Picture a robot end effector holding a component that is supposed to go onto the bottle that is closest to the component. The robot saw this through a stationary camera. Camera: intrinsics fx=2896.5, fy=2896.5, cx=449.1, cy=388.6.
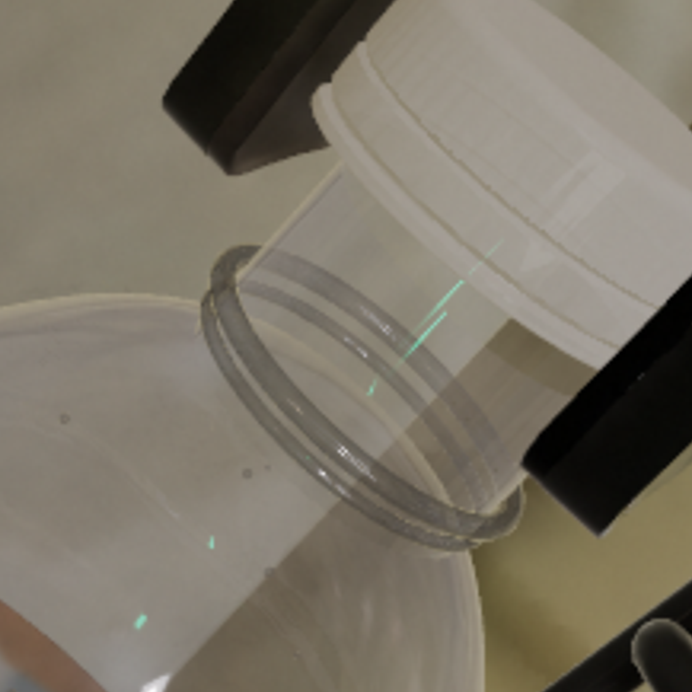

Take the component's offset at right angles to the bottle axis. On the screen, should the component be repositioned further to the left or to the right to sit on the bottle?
It should be repositioned further to the right.
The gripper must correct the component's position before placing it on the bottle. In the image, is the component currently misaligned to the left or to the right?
To the left
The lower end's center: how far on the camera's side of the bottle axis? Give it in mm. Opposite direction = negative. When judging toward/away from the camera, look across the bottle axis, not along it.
12.1
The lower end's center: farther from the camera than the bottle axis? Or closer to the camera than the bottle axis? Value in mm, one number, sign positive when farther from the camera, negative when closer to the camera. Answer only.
-12.1
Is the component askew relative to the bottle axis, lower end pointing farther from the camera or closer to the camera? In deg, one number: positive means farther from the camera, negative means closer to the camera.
-3
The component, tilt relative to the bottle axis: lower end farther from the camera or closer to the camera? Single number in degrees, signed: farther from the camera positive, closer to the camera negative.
-3
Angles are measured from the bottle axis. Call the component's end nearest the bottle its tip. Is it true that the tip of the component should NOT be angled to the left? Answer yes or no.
no
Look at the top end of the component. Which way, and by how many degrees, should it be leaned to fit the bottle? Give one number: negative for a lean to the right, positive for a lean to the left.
-3°
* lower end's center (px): (484, 235)
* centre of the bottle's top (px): (376, 379)
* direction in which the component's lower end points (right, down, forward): [-0.63, 0.74, 0.25]
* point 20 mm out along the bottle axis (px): (564, 176)
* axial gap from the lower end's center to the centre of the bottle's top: 16.3 mm
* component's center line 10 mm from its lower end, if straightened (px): (586, 124)
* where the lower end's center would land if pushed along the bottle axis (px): (324, 408)
